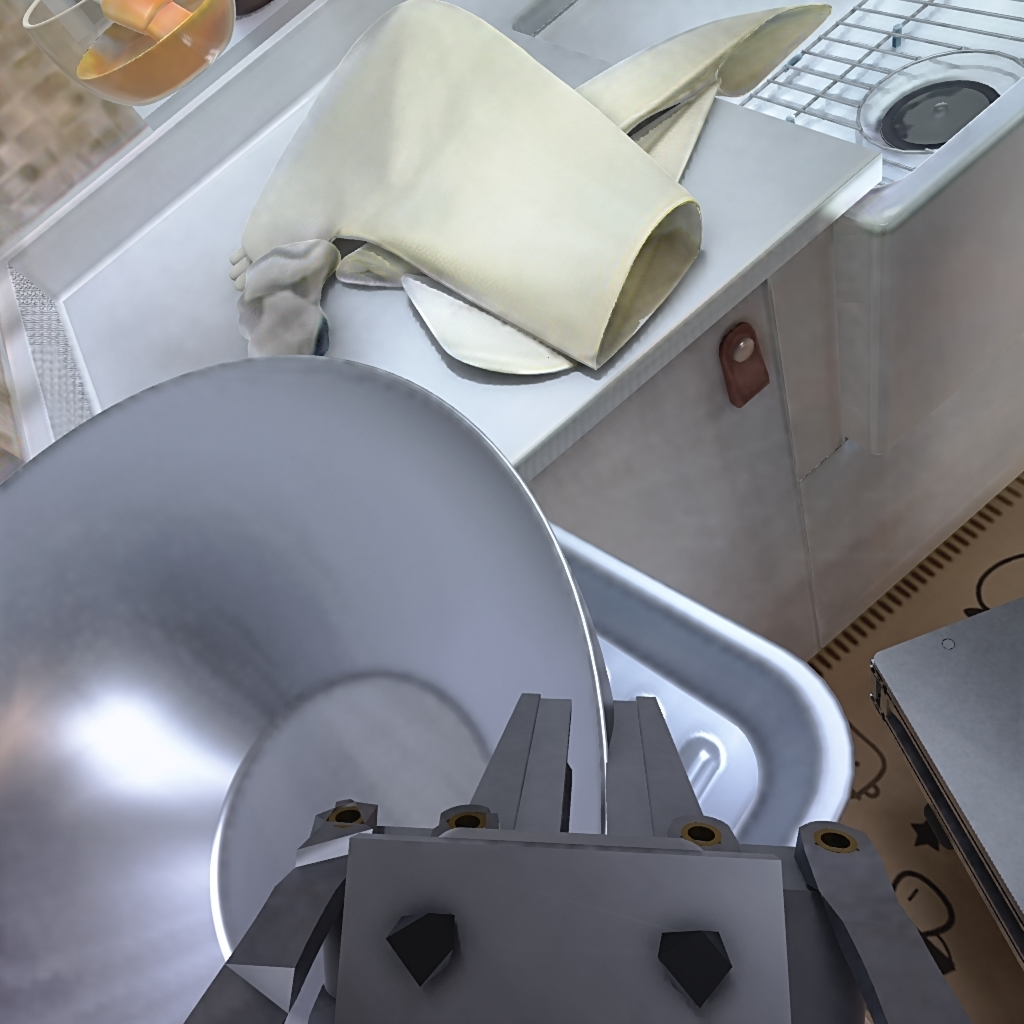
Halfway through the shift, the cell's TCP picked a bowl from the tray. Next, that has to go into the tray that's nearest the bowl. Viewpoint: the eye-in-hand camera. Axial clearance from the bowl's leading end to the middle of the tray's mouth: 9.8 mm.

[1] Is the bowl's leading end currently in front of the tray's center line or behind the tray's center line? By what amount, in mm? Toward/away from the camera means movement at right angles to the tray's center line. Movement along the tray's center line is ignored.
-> 25.8 mm in front

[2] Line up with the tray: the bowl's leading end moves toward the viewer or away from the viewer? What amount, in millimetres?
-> 25.8 mm away

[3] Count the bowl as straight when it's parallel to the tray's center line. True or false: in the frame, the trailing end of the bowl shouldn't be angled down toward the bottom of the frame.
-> True

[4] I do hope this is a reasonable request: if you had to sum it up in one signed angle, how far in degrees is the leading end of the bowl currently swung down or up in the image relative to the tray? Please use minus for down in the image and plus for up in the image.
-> +3°

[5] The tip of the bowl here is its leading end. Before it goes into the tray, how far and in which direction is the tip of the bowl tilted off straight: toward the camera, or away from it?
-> 2° away from the camera

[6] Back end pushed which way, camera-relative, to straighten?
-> Away from the camera.

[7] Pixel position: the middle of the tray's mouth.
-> (338, 770)

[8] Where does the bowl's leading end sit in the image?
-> (353, 834)

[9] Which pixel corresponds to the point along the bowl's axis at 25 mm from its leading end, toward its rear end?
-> (317, 828)

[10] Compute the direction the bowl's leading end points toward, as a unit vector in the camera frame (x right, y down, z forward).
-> [0.37, 0.44, 0.82]

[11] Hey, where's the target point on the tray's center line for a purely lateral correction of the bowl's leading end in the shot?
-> (325, 765)

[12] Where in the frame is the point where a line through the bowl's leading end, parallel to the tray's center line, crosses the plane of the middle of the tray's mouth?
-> (366, 837)
